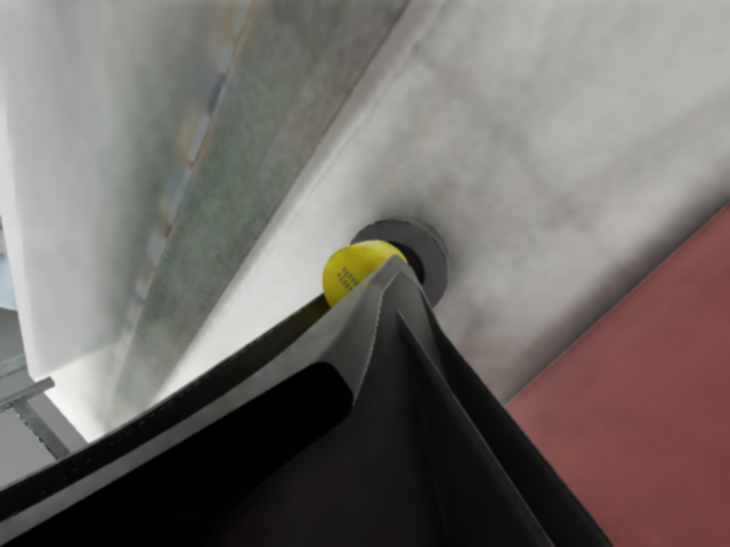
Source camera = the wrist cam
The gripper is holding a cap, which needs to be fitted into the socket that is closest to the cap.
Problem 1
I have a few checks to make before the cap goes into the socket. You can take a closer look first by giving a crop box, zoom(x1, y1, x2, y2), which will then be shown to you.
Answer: zoom(300, 190, 450, 340)
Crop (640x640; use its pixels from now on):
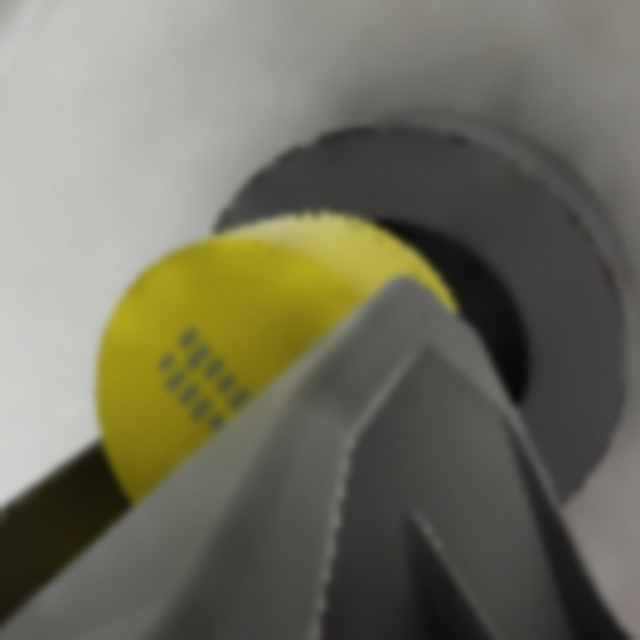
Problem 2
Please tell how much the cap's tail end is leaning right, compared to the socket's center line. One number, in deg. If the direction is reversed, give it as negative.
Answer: -4
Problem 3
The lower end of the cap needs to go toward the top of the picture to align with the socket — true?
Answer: No
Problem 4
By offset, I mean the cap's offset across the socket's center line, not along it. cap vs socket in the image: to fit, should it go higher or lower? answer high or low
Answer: low
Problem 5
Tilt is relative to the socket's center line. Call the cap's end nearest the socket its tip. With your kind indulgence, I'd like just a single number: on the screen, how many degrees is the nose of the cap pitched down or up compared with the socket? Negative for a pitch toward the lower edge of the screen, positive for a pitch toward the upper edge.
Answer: -5°
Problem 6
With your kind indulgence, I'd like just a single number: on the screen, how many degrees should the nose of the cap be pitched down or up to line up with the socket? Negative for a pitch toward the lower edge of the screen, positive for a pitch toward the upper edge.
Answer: +5°
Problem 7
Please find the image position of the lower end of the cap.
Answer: (322, 368)
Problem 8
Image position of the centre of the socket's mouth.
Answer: (390, 355)
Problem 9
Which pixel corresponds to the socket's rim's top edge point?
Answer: (396, 220)
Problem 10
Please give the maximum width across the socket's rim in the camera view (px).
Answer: 275 px
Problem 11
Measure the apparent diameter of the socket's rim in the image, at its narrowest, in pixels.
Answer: 248 px
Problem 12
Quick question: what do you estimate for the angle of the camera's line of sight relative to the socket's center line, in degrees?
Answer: 25°
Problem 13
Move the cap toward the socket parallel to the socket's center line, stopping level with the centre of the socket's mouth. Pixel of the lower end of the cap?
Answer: (388, 301)
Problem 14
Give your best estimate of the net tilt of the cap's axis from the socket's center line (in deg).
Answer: 7°
